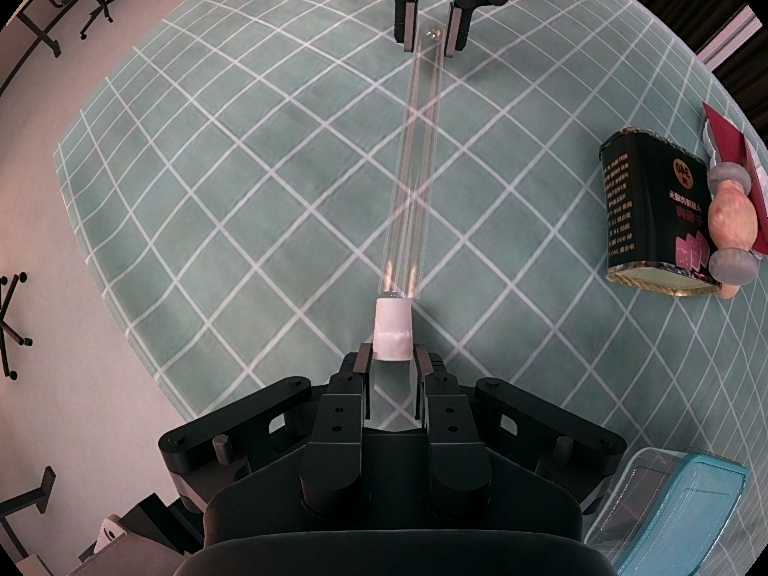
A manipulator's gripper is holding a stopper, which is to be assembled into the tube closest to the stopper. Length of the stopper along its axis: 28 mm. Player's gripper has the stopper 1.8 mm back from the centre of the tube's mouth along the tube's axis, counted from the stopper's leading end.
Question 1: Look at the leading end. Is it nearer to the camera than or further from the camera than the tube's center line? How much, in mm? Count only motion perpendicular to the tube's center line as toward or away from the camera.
Hard to tell from this view: somewhere between 7.0 mm nearer and 16.0 mm further. I'd look again from closer, or from another side.
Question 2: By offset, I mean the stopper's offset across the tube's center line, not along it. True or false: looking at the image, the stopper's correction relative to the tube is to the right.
True
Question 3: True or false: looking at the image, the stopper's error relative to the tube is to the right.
False
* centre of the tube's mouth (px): (398, 295)
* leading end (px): (393, 298)
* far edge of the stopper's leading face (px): (393, 299)
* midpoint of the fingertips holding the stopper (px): (392, 367)
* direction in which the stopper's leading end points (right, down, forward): [0.02, -1.00, 0.09]
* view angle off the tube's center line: 85°
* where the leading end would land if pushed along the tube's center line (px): (394, 295)
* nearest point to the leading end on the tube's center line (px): (397, 299)
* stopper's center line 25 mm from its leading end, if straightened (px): (386, 351)
